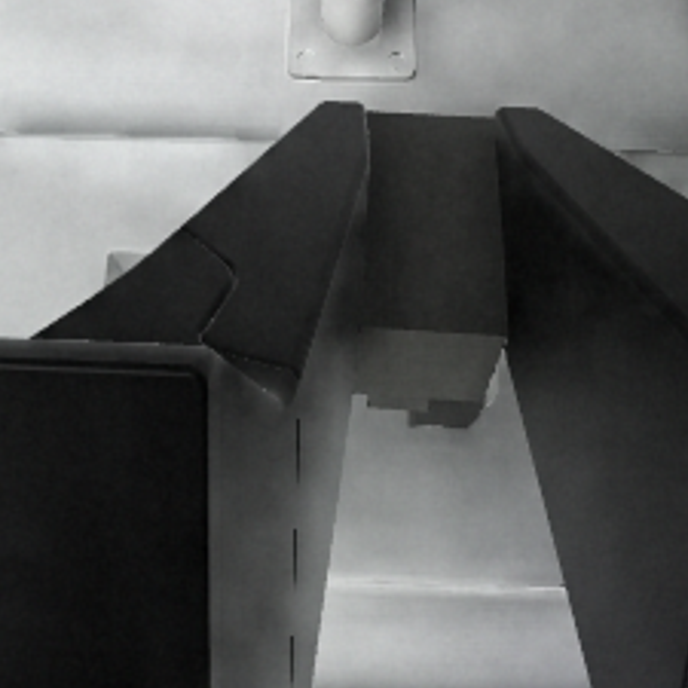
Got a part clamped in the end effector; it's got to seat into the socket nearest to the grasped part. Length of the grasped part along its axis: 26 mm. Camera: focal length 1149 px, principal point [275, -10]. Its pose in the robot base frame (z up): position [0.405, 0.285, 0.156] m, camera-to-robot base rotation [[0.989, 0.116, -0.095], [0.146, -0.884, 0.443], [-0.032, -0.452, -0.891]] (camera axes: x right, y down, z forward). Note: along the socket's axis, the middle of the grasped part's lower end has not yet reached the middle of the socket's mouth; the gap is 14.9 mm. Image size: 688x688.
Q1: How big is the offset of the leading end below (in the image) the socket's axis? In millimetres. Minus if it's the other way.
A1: 1.4
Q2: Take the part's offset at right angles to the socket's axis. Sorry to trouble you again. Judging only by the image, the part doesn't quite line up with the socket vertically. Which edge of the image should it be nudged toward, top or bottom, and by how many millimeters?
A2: Top, 1.4 mm
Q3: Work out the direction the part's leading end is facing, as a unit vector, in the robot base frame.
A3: [0.01, -0.19, -0.98]
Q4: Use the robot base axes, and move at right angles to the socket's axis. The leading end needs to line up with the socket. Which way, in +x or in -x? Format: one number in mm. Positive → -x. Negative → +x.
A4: -5.9
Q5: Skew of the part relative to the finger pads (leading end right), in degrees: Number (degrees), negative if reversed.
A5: 0
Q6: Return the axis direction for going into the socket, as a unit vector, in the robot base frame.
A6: [0.00, 0.00, -1.00]
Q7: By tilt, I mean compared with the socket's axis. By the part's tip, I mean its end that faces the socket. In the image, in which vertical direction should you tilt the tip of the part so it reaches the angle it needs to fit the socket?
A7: Up
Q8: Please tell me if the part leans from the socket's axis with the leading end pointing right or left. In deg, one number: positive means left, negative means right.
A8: 1
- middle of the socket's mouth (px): [451, 343]
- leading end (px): [407, 331]
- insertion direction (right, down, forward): [0.03, 0.45, 0.89]
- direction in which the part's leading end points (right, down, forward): [0.01, 0.62, 0.79]
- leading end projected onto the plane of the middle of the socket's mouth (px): [398, 355]
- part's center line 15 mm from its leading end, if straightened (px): [419, 301]
